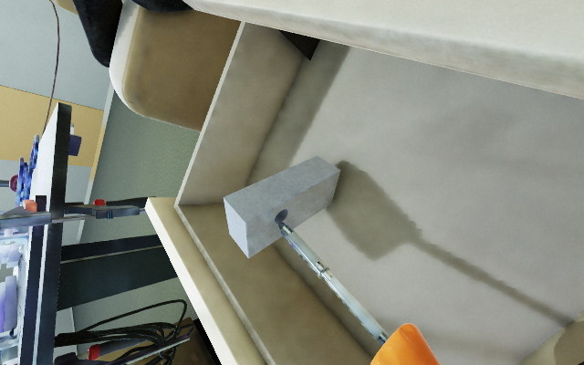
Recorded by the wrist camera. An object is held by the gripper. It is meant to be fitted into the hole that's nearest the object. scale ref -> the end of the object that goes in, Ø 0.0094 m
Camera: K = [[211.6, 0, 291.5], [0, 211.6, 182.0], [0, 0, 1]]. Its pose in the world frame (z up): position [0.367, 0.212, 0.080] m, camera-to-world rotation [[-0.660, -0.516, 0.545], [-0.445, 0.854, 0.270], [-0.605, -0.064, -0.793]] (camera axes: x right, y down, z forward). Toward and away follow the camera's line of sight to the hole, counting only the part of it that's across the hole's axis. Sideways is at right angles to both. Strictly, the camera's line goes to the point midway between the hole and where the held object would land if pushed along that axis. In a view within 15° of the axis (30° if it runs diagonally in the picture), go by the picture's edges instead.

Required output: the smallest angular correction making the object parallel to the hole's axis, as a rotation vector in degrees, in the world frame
[0, -12, -4]

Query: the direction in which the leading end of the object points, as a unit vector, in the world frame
[0.98, 0.07, -0.21]

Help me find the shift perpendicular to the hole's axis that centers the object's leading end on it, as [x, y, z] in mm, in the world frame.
[0.0, -3.2, -4.5]

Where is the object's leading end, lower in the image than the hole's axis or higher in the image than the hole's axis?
lower

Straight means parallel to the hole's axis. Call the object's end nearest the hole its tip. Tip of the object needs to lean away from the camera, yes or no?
No

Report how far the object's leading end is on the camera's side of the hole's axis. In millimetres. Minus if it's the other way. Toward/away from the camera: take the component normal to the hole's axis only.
2.3

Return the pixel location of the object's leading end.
(278, 221)

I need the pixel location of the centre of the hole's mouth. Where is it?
(281, 216)

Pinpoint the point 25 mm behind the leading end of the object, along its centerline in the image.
(295, 240)

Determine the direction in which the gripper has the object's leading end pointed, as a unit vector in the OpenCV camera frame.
[-0.55, -0.43, 0.72]

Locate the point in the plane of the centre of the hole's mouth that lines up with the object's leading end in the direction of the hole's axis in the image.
(276, 219)

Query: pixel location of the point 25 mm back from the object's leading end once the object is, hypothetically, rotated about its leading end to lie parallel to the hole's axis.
(298, 242)

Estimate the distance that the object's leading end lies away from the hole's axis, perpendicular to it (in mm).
5.5
